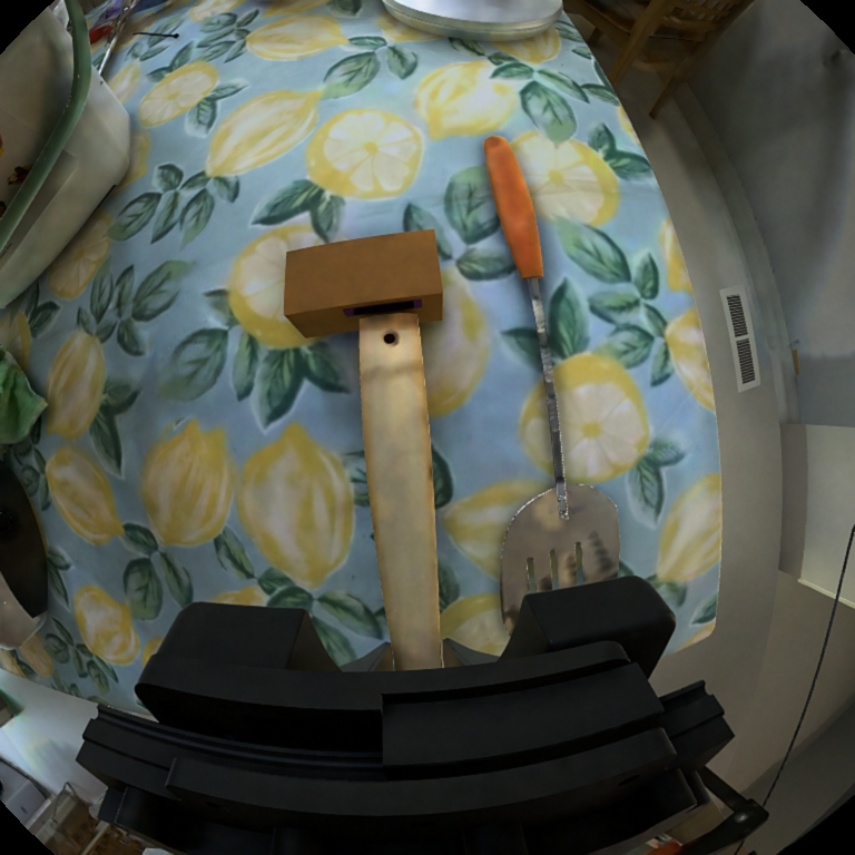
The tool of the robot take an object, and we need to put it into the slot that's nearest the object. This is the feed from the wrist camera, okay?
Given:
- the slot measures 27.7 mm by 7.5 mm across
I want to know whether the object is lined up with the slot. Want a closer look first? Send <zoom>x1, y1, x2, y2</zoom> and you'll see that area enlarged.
<zoom>290, 280, 560, 550</zoom>
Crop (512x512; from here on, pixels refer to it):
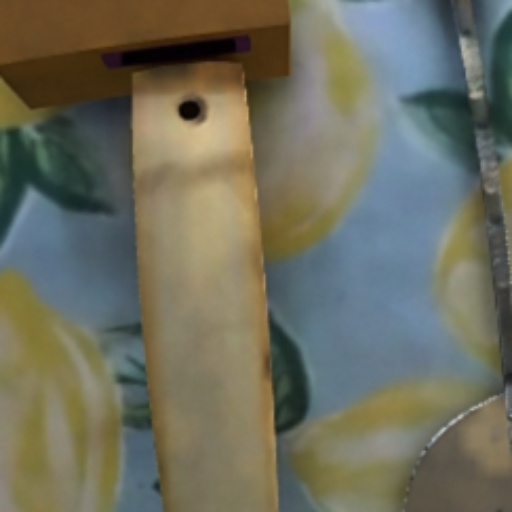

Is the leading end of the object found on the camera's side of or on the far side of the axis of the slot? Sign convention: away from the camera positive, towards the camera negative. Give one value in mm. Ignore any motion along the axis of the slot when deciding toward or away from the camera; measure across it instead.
5.9

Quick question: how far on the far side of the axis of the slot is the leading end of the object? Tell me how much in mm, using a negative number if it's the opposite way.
5.9

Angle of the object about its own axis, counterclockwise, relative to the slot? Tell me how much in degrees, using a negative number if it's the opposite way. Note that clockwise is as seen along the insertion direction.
-3.0

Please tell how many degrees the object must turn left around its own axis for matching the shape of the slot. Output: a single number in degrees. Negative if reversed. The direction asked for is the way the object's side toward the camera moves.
3.0

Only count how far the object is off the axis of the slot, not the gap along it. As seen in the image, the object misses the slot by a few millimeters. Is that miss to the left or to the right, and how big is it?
To the right, 1.7 mm

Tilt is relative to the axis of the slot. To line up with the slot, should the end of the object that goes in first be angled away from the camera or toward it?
toward

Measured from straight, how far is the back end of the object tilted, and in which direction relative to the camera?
4.5°, toward the camera

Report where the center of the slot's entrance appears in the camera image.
[176, 52]

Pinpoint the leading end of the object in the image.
[184, 67]

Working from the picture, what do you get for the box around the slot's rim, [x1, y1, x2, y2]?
[116, 38, 236, 65]

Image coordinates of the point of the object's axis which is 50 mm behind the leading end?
[201, 272]

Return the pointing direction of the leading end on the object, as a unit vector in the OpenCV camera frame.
[-0.10, -0.97, 0.22]

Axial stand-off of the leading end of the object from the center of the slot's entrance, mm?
1.3 mm

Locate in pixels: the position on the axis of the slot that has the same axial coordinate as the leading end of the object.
[176, 57]

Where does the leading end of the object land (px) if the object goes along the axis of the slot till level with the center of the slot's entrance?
[184, 62]

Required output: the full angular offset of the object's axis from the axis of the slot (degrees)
4.5 degrees
